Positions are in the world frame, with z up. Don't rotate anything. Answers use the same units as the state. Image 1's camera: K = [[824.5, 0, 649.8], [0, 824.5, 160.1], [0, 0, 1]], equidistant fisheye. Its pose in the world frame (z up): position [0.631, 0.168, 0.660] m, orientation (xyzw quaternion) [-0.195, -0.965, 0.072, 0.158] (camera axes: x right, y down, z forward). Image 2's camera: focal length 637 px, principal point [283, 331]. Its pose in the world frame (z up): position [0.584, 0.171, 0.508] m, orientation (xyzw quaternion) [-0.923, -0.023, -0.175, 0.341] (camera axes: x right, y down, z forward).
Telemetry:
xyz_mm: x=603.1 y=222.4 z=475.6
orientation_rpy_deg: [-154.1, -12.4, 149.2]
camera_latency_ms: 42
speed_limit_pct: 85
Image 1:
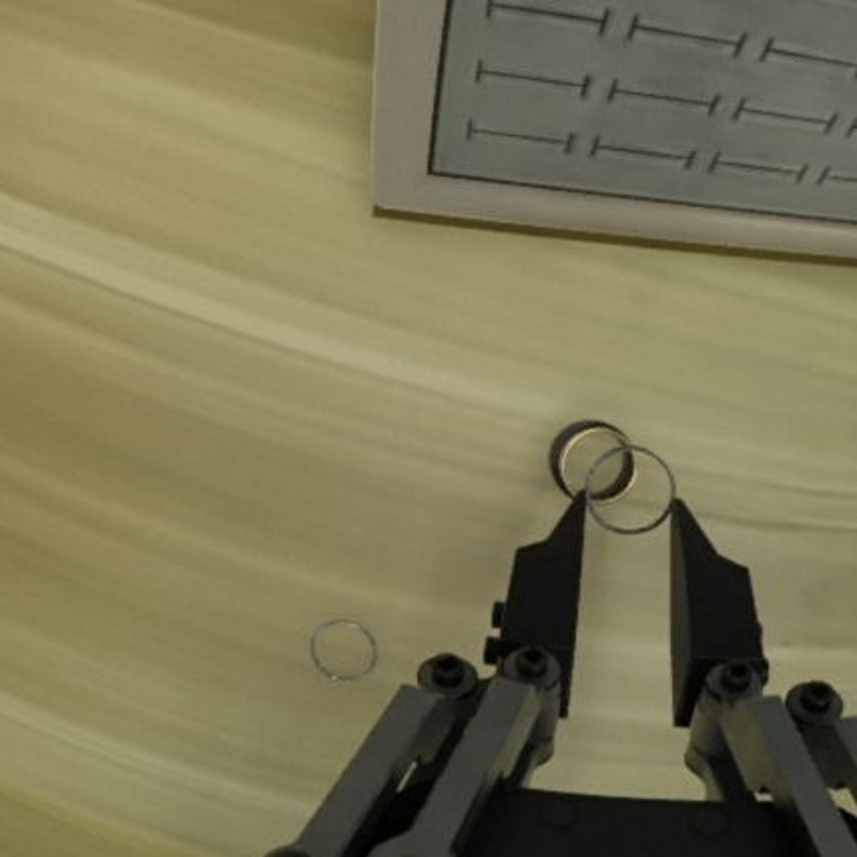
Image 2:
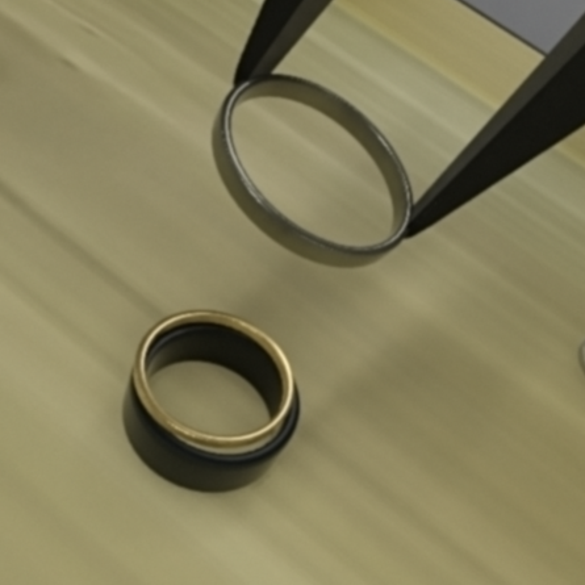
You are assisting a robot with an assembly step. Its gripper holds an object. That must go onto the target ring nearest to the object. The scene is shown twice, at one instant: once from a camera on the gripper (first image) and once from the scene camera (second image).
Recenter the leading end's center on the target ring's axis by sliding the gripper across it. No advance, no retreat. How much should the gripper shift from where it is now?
x=-0.4 y=-0.2 z=0.0
